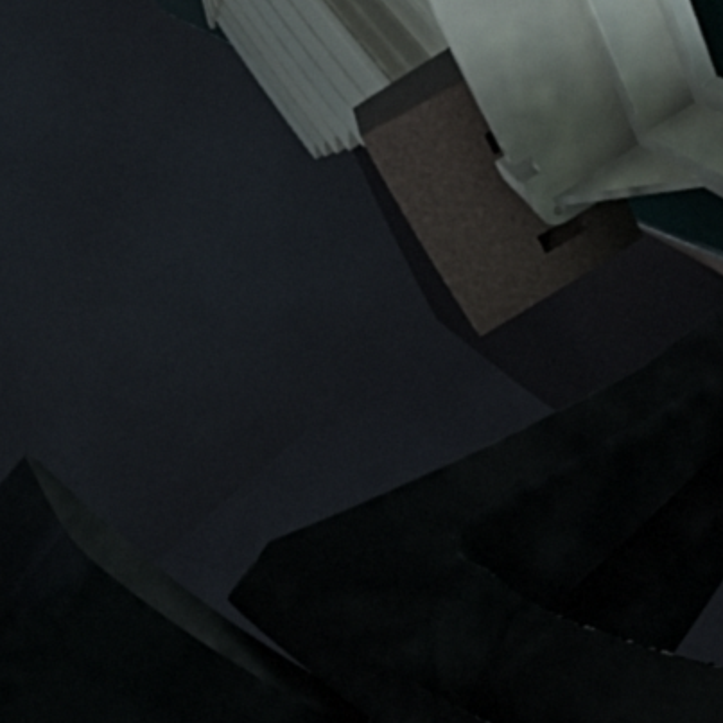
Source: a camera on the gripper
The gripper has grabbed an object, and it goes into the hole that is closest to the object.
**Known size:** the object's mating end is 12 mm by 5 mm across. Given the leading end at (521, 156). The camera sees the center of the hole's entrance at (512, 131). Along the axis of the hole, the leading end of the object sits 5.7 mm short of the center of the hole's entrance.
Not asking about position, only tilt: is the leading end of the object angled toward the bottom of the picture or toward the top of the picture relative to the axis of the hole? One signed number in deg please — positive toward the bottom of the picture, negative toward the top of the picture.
-0.6

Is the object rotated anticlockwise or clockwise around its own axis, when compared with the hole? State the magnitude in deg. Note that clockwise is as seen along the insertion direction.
Anticlockwise, 1.1 degrees

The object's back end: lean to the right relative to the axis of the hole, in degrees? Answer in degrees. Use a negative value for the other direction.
+1.5

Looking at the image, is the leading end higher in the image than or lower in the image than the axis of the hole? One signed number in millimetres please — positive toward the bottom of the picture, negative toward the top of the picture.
+4

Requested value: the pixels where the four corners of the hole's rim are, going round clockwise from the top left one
(483, 134), (531, 108), (541, 128), (494, 155)

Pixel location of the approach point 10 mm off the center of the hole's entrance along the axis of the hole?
(525, 142)

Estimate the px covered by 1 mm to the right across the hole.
4.2

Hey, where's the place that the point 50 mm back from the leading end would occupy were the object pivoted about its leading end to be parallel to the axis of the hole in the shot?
(612, 239)

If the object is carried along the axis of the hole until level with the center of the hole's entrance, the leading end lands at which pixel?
(514, 149)

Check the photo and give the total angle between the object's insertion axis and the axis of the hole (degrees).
1.6 degrees
